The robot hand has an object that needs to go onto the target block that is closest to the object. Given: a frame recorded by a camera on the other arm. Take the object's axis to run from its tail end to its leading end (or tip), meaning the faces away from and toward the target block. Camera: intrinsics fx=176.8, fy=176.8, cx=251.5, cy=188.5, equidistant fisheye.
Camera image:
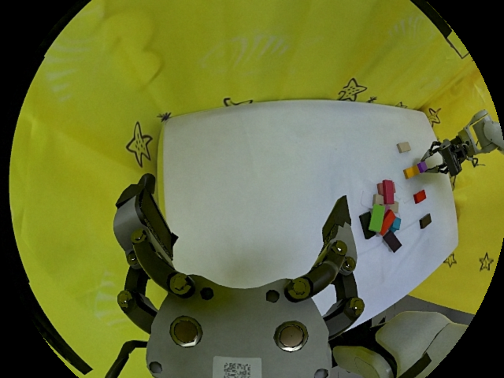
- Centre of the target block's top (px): [414, 170]
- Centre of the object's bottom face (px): [420, 167]
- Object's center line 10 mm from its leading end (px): [423, 166]
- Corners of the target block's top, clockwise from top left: [405, 169], [418, 163], [421, 172], [408, 178]
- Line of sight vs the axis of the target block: 56.5 degrees
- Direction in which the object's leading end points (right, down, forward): [-0.23, 0.28, 0.93]

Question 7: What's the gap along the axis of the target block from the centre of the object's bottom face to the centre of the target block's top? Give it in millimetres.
Can't tell exactly from this far: about 0 to 48 mm. A closer look would settle it.
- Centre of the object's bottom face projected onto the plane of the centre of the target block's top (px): [416, 169]
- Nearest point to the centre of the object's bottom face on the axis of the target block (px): [418, 169]

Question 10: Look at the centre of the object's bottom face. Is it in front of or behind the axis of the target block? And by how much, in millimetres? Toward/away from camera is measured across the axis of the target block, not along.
Can't tell exactly from this view: probably between 5 mm behind and 31 mm behind. A closer look or another angle would help.

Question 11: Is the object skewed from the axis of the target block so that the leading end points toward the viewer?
Yes

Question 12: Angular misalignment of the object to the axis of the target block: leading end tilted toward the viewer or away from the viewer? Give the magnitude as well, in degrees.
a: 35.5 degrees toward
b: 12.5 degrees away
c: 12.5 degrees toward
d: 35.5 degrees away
c

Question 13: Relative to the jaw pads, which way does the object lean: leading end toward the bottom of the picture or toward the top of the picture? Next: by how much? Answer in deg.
Hard to tell from this view: probably between 38.0 degrees up and 17.0 degrees down. A closer look or another angle would help.
